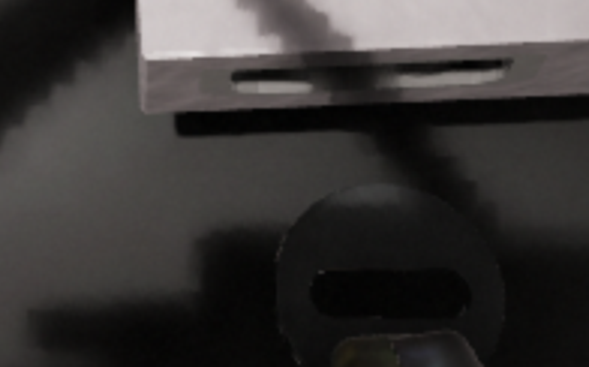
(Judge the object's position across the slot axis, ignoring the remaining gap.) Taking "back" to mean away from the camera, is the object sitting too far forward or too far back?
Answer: too far forward
